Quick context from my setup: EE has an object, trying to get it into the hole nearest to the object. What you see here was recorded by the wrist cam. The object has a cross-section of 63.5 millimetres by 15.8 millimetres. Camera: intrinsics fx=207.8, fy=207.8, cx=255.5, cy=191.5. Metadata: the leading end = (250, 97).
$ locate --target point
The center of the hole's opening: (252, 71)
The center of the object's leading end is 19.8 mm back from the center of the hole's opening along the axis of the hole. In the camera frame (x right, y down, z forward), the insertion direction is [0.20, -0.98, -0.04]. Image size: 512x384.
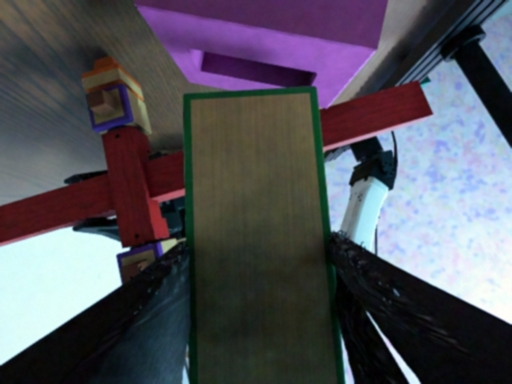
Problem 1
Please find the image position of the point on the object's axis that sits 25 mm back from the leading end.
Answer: (253, 145)
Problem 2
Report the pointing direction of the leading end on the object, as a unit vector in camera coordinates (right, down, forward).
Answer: [-0.06, -0.99, 0.11]
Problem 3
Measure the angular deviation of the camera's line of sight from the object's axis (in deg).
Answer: 59
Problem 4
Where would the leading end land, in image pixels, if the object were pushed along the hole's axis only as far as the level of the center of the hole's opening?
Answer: (257, 58)
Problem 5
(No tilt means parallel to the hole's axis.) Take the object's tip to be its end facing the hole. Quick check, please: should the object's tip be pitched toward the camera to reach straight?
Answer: Yes
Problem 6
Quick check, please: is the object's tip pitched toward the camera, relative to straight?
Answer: No
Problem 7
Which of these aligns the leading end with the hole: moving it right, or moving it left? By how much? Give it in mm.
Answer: 1 mm left
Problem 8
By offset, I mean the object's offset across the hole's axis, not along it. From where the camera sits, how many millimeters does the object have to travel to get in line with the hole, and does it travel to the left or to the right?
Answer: 1 mm, to the left
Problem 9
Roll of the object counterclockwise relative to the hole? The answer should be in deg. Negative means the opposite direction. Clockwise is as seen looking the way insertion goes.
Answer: -1
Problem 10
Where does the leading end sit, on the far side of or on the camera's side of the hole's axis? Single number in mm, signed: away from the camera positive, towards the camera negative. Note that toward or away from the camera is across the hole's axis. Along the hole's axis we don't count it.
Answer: -14
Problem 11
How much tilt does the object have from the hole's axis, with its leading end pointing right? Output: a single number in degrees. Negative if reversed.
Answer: -14
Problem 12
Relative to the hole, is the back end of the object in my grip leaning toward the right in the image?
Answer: Yes
